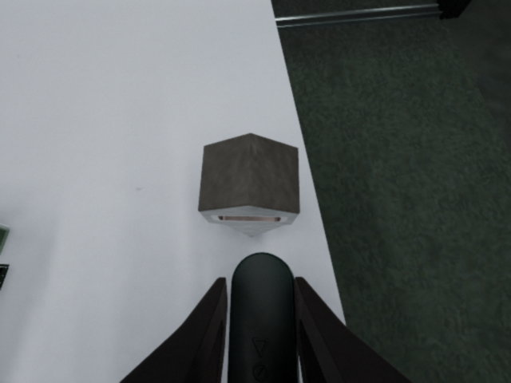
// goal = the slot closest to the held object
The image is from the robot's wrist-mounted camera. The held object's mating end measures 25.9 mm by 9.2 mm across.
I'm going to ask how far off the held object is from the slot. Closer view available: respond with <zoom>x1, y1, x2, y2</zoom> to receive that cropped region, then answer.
<zoom>130, 133, 380, 383</zoom>
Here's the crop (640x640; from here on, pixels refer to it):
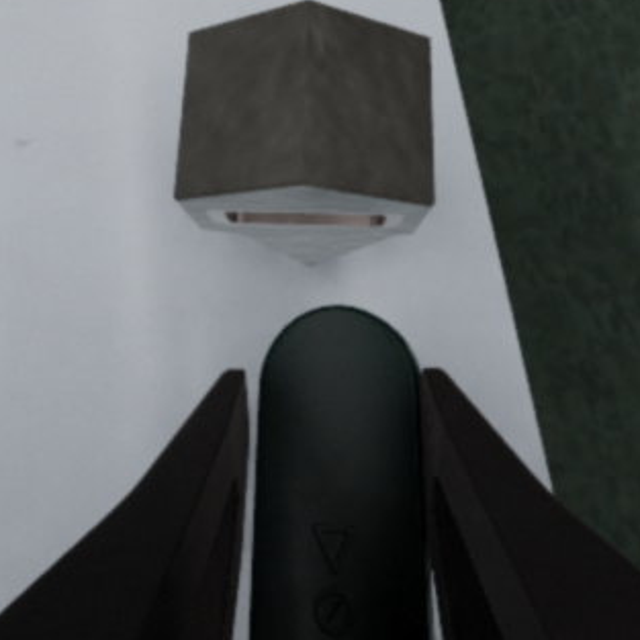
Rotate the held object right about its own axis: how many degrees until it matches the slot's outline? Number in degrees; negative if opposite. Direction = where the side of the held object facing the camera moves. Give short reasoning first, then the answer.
Across its leading end, its midline runs from (307, 308) to (376, 306)
Matched to the slot, that would run from (305, 307) to (377, 307)
So it's rolled about 15° left
Answer: +15
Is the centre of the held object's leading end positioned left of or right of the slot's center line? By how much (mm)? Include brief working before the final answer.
Leading end at (341, 307), slot at (305, 219)
Gap along the axis ≈ 13.9 mm
Pushed straight in, it lands at (342, 226)
Its miss has a component of 37.2 px right
Scale that way ≈ 5.85 px/mm
Offset = 37.2 / 5.85 = 6.4 mm
Answer: 6.4 mm right
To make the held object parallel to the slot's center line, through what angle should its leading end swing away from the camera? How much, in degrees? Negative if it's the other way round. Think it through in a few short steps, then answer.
If it were straight, the held object would be seen about 85° from end-on
It's seen about 84° from end-on
Its back end leans 85 - 84 = 1° closer to the camera, so its leading end points farther from the camera
Answer: -1
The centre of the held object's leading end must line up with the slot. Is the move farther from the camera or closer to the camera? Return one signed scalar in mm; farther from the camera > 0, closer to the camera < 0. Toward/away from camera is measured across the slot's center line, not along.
-5.1
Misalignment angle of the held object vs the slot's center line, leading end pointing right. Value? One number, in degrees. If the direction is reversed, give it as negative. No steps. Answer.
-1
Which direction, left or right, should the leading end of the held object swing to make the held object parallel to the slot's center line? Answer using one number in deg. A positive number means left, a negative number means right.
-1
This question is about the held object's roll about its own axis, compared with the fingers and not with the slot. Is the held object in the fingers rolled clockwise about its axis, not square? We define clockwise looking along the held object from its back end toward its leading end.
No
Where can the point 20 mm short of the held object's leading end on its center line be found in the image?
(341, 436)
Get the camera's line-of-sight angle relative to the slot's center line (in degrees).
78
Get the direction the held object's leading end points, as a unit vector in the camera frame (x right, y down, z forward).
[0.01, -0.94, 0.33]
